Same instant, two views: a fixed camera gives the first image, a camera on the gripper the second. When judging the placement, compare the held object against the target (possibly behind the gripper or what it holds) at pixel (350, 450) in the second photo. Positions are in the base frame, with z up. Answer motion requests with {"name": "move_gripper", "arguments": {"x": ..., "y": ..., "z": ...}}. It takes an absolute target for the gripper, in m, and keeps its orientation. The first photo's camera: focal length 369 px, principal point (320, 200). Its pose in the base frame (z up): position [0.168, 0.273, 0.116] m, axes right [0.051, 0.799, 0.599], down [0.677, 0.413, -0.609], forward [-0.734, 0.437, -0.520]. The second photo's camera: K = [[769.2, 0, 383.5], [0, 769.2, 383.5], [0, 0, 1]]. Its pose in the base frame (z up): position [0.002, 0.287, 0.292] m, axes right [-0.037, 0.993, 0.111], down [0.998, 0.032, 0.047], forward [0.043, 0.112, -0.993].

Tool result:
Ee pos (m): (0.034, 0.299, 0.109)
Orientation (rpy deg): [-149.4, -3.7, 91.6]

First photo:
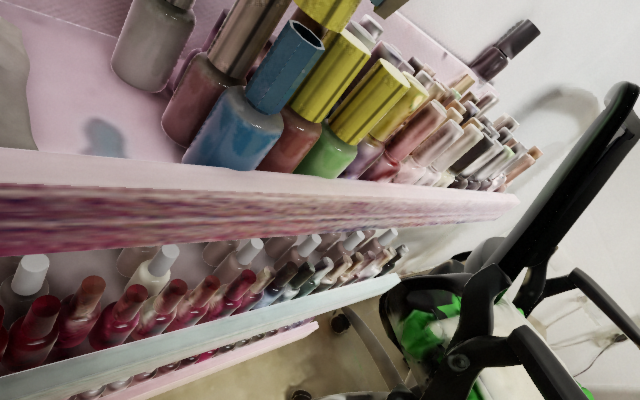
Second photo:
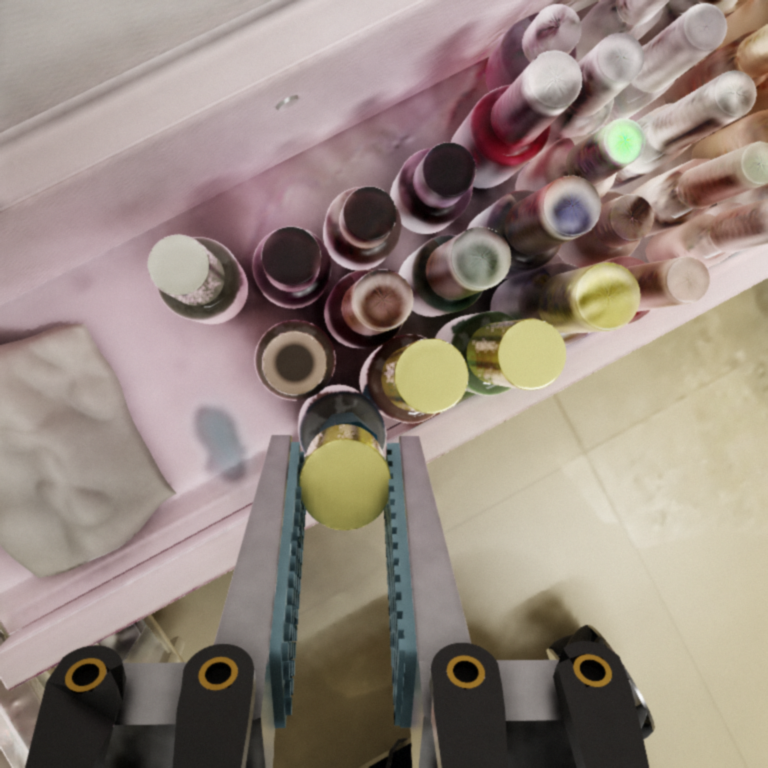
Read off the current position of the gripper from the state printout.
(0.034, 0.299, 0.109)
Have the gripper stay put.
{"name": "move_gripper", "arguments": {"x": 0.034, "y": 0.299, "z": 0.109}}
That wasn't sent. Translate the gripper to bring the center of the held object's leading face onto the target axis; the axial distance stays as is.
{"name": "move_gripper", "arguments": {"x": 0.031, "y": 0.301, "z": 0.109}}
